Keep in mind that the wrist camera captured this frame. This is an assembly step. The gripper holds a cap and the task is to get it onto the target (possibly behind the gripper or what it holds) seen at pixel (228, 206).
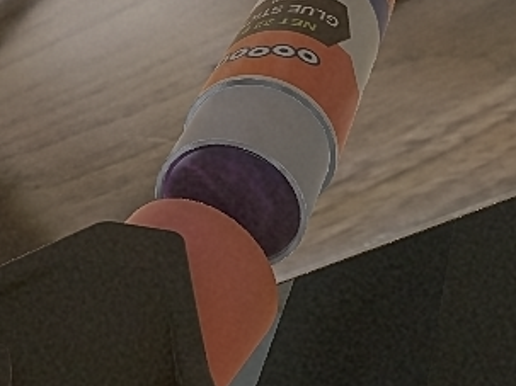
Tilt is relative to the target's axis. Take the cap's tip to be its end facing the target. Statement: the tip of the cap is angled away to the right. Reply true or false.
true

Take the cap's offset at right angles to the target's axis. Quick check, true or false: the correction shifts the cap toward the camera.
True

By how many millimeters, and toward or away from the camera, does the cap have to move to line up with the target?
8 mm toward the camera.
